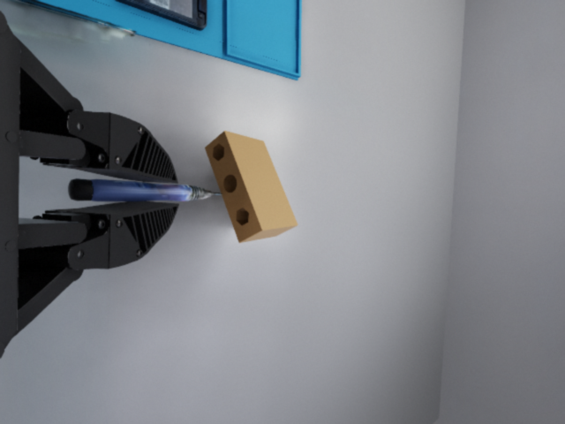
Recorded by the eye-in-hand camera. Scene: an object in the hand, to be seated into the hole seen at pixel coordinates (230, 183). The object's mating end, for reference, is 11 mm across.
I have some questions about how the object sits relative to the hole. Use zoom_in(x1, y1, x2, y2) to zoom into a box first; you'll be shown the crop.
zoom_in(160, 120, 260, 220)
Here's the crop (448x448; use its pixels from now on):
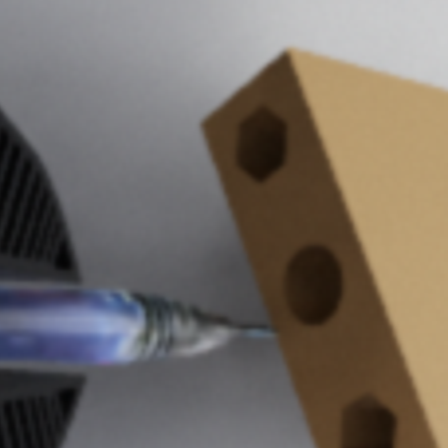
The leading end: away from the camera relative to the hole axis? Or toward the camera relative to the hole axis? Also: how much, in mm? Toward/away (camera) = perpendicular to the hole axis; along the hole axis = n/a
away, 6 mm
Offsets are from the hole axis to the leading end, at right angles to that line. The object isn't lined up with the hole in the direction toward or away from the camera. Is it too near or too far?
Too far
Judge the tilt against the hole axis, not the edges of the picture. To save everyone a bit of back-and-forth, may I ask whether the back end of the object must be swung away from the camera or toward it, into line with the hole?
Toward
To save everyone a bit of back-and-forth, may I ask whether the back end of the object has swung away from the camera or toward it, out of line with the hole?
Away
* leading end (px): x=276, y=332
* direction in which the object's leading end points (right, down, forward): [0.65, -0.02, 0.76]
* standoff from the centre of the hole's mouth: 2 mm
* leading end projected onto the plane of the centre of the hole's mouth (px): x=285, y=332
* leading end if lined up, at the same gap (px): x=305, y=284
